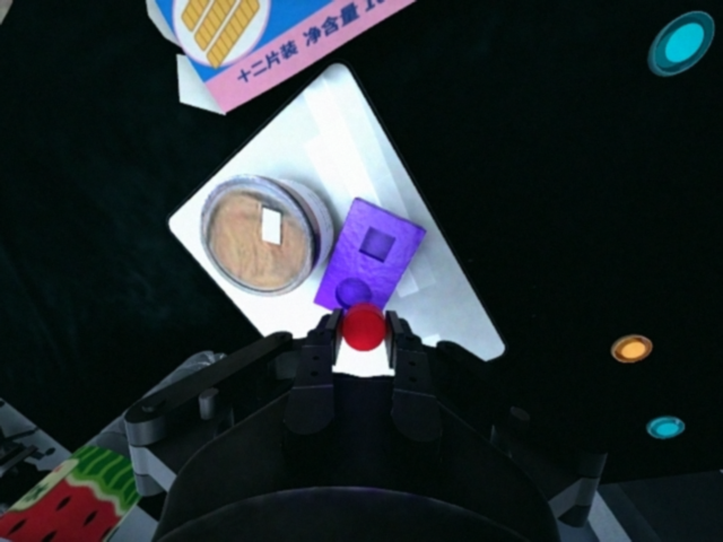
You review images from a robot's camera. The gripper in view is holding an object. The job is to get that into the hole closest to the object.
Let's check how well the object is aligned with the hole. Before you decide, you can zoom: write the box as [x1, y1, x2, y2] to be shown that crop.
[320, 250, 440, 370]
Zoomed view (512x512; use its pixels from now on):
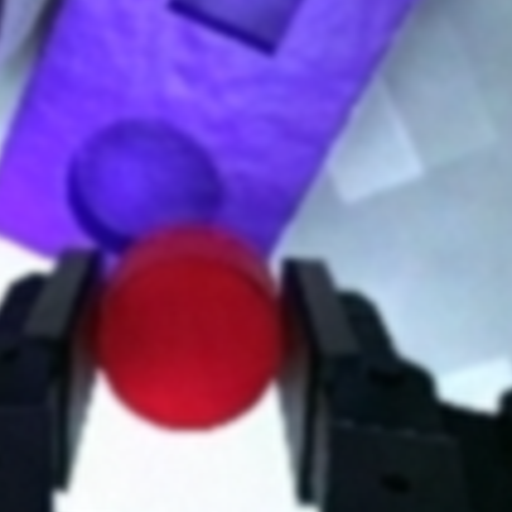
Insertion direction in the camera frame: [0.13, -0.34, 0.93]
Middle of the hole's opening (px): [142, 192]
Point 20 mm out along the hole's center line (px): [125, 239]
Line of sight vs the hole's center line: 28°
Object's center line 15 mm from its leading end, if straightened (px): [179, 363]
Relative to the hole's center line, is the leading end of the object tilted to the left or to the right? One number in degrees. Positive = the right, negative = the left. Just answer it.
-3
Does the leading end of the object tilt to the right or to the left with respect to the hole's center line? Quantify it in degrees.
Left, 3°
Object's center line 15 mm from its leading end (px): [188, 349]
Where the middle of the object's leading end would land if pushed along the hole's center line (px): [211, 209]
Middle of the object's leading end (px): [190, 309]
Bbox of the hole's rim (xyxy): [66, 119, 220, 261]
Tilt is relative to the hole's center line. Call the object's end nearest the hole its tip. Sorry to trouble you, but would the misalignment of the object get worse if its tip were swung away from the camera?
Yes
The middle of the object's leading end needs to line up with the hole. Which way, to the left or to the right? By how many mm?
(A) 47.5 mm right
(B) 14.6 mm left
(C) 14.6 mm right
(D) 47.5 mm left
B
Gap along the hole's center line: 37.1 mm
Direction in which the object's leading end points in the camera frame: [0.03, -0.18, 0.98]
